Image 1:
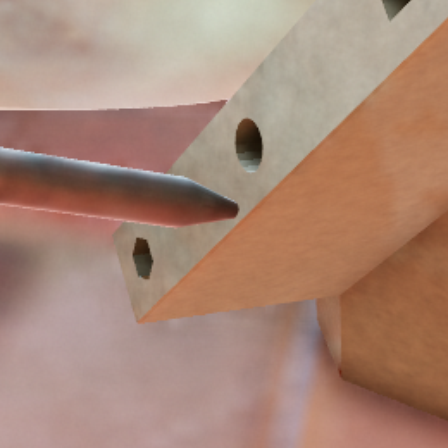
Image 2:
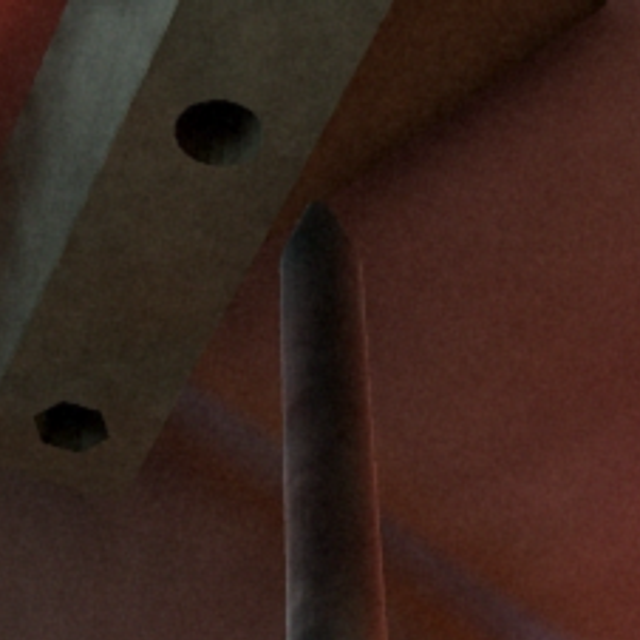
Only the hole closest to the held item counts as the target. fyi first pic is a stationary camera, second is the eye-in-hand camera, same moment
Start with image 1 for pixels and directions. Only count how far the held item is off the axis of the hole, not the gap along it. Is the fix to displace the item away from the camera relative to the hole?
Yes
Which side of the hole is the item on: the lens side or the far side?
the lens side
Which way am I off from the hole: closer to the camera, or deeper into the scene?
Closer to the camera.
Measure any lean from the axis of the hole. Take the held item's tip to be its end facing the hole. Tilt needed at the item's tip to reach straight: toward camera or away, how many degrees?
Toward, 14°
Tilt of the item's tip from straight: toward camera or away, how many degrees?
Away, 14°
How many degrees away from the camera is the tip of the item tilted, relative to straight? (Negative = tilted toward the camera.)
14°
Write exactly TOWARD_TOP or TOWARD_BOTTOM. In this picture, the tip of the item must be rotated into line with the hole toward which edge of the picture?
TOWARD_TOP
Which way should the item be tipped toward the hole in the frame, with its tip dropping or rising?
rising
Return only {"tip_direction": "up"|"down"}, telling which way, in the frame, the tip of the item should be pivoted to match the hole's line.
{"tip_direction": "up"}
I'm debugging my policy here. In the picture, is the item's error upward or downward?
Downward
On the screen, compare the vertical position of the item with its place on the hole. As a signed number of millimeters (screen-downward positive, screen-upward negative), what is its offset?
+7 mm
